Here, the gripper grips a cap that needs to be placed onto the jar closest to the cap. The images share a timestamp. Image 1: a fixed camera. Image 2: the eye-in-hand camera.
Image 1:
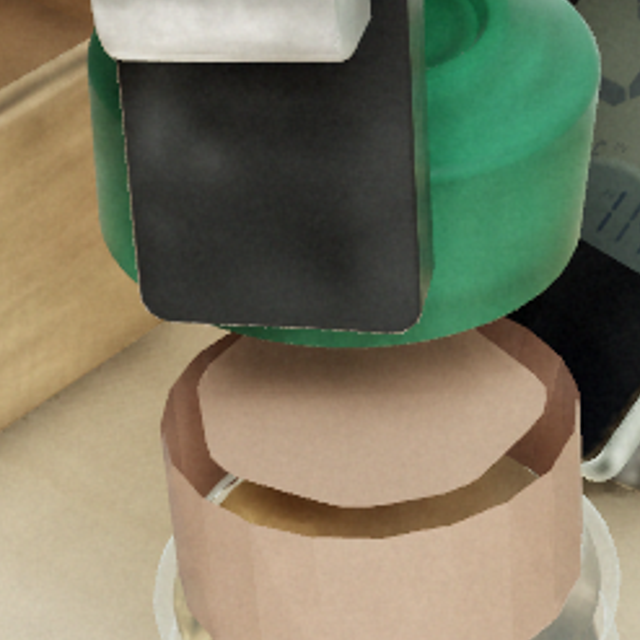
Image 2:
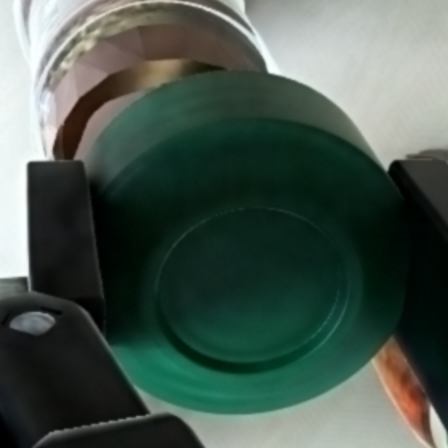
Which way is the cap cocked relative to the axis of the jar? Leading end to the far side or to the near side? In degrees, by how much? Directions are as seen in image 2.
5 degrees to the near side

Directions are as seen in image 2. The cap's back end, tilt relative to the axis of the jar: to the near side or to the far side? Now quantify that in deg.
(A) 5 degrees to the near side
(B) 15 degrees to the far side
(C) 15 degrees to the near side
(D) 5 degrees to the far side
D
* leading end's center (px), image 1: (339, 212)
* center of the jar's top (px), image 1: (365, 396)
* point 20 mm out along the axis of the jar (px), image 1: (350, 196)
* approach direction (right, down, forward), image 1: [0.08, 0.82, 0.57]
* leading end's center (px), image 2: (225, 208)
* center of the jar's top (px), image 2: (170, 177)
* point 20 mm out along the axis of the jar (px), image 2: (187, 242)
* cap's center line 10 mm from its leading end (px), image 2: (238, 249)
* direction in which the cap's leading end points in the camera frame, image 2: [-0.02, -0.36, 0.93]
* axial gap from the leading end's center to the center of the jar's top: 14.9 mm
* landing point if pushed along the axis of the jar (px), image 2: (209, 163)
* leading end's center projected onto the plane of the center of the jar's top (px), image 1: (350, 358)

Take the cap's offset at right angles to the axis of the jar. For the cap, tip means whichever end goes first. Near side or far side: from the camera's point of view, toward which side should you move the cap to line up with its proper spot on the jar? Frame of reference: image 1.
Near side

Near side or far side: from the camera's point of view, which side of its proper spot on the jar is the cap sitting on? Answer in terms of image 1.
Far side
